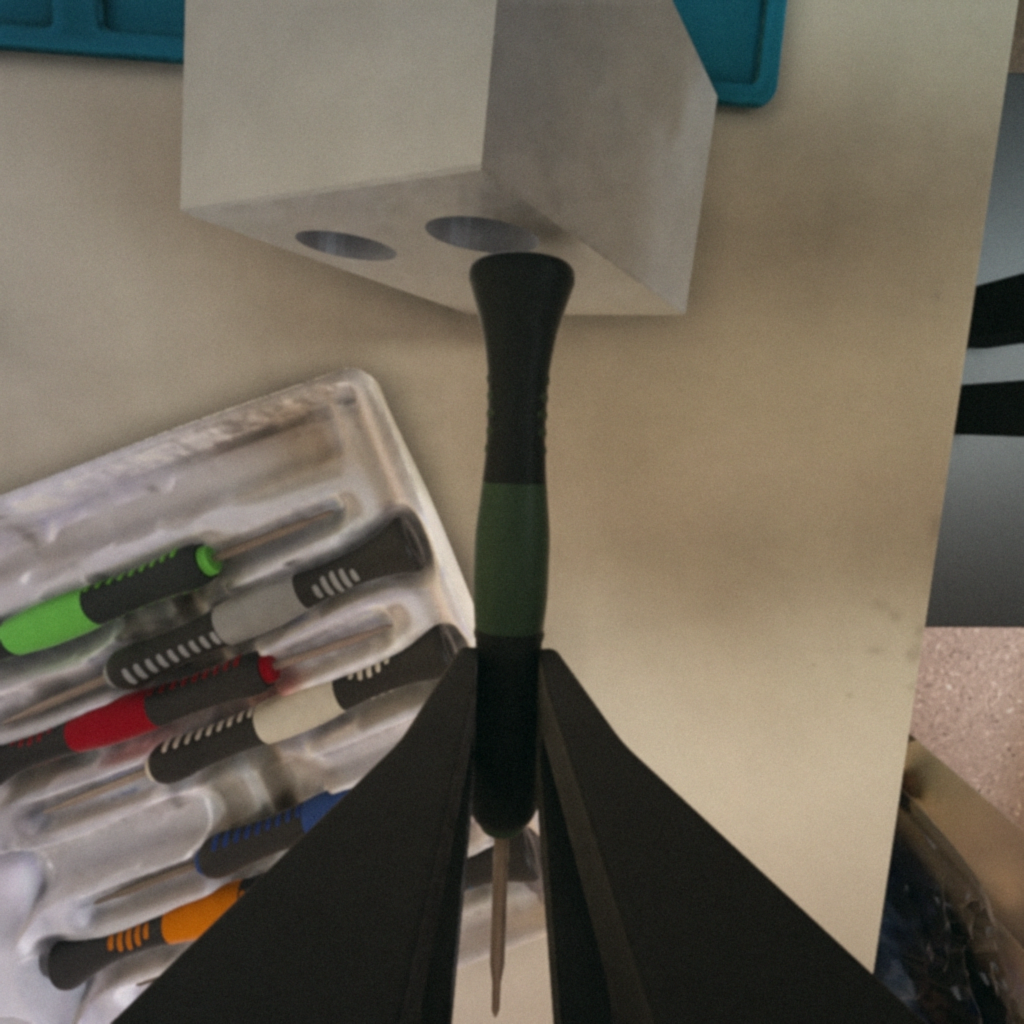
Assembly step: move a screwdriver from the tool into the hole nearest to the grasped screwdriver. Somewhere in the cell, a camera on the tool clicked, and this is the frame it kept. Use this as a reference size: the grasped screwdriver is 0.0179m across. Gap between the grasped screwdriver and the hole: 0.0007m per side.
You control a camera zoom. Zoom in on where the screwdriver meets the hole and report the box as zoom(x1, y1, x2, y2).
zoom(280, 180, 850, 750)
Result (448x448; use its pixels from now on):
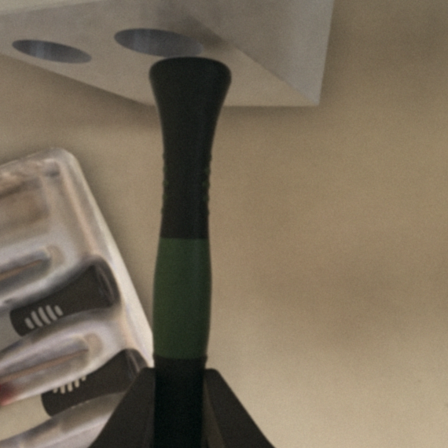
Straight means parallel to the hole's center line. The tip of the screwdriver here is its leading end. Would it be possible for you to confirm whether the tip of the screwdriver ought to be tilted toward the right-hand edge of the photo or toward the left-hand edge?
It ought to be tilted toward the right-hand edge.
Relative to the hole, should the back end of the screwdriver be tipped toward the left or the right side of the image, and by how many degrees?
Toward the left side, 4 degrees
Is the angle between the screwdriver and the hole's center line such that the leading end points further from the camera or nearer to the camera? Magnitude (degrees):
3° further
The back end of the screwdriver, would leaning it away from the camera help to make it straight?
Yes
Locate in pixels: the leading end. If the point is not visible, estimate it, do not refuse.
(190, 64)
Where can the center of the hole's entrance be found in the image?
(159, 44)
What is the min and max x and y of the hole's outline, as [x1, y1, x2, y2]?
[113, 28, 203, 57]
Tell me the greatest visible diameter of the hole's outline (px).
91
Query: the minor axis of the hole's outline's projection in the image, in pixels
27
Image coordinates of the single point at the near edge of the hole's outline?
(158, 29)
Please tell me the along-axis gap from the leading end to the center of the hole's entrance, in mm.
3
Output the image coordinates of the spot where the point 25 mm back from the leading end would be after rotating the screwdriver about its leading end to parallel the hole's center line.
(177, 181)
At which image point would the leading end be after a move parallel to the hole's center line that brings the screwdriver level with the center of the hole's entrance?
(192, 47)
